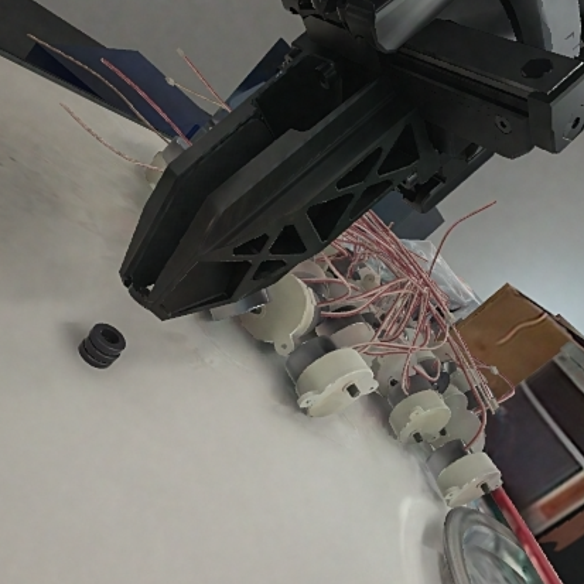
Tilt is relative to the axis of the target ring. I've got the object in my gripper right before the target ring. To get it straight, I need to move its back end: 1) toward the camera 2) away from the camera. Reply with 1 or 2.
1
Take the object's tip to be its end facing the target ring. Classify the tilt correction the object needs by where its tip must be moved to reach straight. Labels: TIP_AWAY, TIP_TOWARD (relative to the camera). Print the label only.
TIP_AWAY
